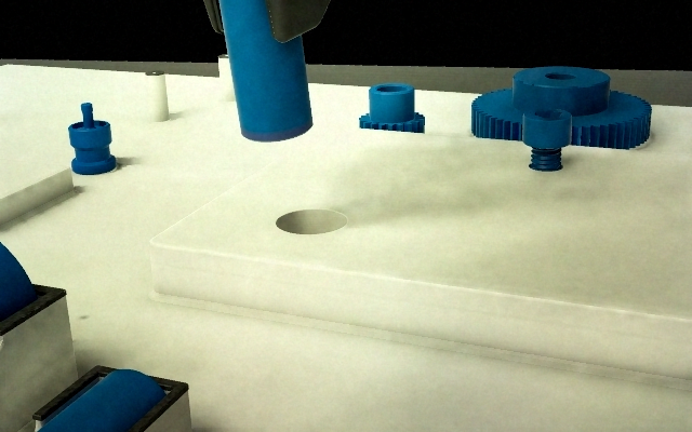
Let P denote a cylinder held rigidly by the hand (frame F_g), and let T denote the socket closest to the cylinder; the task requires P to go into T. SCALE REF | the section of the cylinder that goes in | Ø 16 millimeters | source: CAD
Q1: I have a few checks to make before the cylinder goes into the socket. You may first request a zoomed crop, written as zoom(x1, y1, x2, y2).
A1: zoom(120, 0, 460, 340)
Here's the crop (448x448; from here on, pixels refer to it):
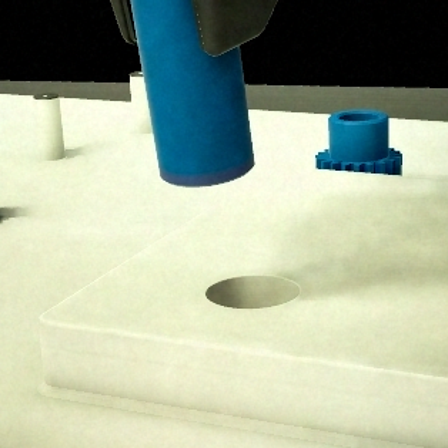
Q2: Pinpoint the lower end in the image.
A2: (207,171)
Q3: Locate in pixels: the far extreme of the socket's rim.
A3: (251,274)
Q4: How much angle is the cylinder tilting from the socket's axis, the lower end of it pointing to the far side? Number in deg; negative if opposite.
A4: 4
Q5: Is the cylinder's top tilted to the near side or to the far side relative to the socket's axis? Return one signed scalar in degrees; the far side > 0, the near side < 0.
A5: -4
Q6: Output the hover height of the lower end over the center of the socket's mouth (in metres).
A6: 0.0243 m
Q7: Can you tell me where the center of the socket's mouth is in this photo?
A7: (253,290)
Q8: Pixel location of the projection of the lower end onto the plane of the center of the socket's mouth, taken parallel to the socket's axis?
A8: (215,306)
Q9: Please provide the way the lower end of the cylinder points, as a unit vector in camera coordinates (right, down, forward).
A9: [0.11, 0.90, 0.42]
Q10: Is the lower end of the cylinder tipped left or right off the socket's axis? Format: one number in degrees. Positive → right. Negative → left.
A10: 5
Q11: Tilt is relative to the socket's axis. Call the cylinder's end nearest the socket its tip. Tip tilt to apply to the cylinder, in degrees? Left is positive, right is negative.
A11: +5°
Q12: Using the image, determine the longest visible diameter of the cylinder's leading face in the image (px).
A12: 95 px
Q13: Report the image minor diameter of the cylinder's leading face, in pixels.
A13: 32 px
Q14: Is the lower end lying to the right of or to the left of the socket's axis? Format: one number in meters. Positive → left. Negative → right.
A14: 0.0068
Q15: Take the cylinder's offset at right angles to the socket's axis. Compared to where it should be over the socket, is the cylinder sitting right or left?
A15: left
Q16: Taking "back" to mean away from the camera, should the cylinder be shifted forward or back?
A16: back
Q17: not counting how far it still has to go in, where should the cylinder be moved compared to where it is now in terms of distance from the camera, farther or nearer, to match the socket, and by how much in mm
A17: farther, 6.6 mm
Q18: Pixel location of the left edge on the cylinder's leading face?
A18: (160,177)
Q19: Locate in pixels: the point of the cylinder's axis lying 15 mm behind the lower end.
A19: (194,84)
